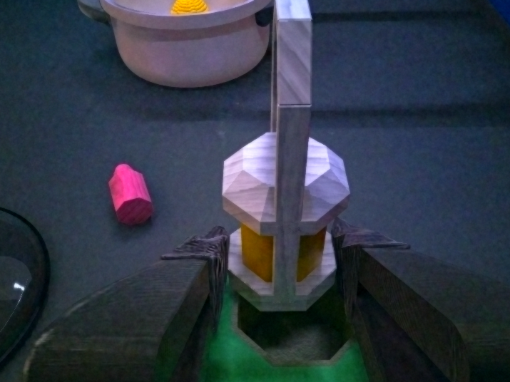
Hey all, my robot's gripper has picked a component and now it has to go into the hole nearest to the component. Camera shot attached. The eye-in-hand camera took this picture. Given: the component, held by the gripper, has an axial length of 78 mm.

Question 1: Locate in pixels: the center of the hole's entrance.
x=297, y=304
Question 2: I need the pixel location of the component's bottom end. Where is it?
x=280, y=268
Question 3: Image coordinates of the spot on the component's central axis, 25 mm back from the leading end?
x=283, y=208
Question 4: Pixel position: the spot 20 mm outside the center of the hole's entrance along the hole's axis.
x=301, y=262
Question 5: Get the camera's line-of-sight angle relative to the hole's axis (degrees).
33
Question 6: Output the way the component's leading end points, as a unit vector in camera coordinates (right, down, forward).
[0.01, 0.71, 0.70]
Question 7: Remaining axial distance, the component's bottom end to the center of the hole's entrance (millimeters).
8 mm
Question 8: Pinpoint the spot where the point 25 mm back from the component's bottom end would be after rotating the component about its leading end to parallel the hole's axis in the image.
x=282, y=209
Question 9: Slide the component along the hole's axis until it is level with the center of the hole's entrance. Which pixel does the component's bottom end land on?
x=279, y=284
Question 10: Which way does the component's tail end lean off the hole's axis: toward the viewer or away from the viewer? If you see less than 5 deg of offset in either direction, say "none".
none
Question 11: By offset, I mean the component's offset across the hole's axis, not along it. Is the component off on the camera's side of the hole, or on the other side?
the other side
